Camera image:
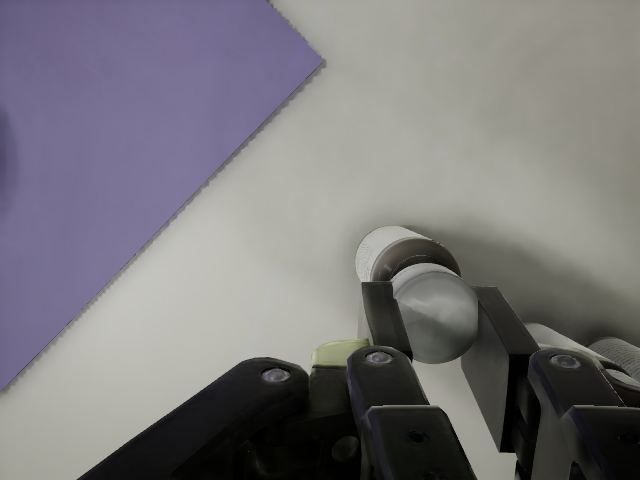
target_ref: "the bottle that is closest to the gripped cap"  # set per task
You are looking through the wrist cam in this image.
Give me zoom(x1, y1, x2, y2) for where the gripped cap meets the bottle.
zoom(360, 220, 510, 370)
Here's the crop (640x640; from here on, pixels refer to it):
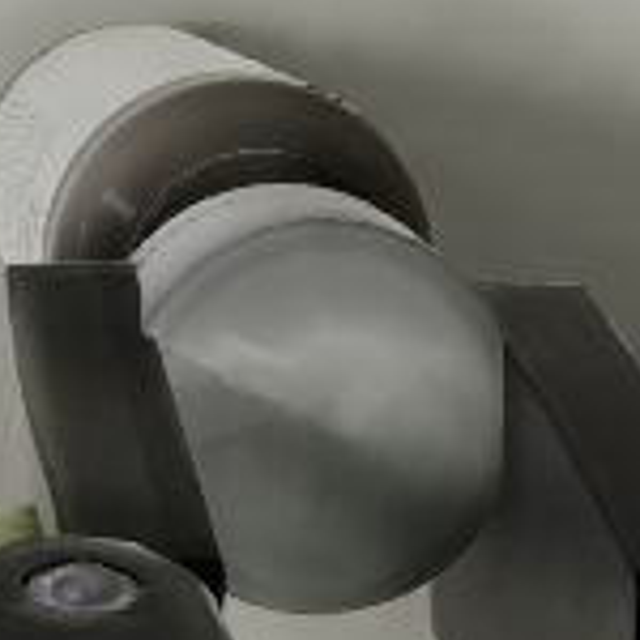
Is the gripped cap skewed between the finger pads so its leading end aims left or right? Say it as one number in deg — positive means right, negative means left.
0
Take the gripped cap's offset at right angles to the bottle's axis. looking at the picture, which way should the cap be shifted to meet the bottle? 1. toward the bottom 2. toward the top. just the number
2
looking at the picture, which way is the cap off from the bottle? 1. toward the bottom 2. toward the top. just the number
1
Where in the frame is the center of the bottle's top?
x=271, y=294
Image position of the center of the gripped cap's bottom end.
x=277, y=372
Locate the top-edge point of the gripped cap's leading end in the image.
x=280, y=182
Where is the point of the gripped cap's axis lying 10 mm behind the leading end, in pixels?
x=311, y=408
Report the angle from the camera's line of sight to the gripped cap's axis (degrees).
15°
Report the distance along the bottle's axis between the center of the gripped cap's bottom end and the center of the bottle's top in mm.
Unclear from nearly end-on: probably 2 to 21 mm. A look from the side would settle it.
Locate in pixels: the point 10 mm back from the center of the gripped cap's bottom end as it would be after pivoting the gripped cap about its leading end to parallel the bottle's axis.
x=310, y=403
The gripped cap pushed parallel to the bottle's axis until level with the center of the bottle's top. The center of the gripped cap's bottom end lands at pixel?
x=255, y=350
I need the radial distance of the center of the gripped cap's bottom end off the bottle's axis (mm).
3.4 mm
